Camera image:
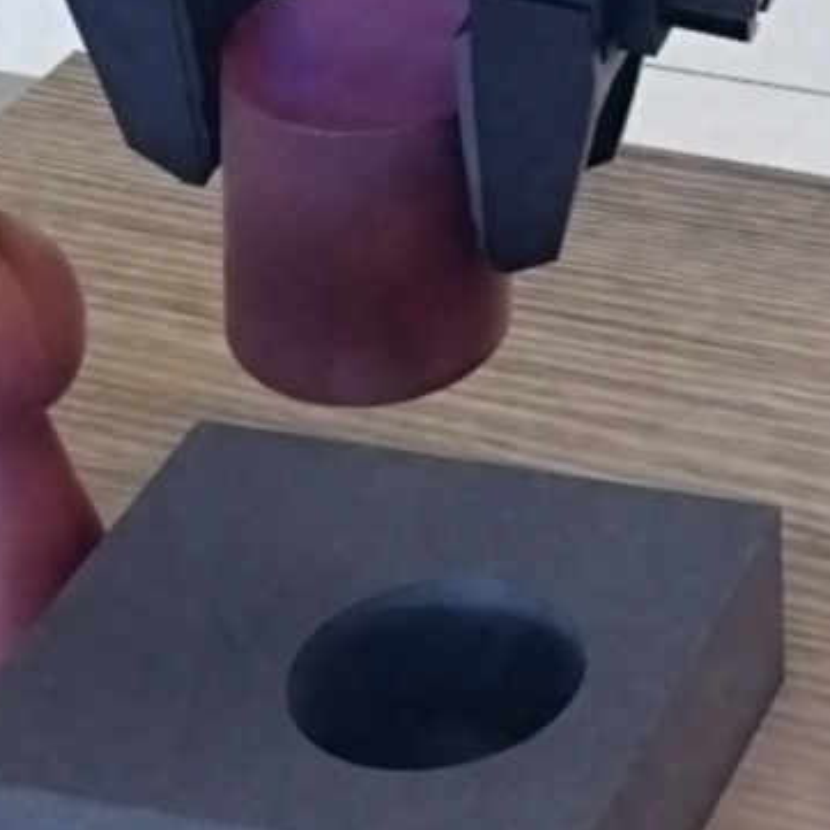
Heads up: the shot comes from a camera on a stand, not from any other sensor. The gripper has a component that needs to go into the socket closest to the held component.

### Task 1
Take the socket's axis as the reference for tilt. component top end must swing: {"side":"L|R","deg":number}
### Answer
{"side":"L","deg":4.5}
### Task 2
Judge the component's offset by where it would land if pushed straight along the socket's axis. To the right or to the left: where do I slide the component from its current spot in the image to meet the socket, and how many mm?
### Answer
To the right, 5.3 mm
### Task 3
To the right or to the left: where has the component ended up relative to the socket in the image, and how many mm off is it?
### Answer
To the left, 5.3 mm
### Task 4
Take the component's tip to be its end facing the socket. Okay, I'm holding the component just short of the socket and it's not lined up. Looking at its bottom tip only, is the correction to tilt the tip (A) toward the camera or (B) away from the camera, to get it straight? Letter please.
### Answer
A
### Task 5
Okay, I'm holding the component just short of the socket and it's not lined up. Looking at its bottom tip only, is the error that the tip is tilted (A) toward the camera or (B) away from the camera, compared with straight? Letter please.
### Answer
B
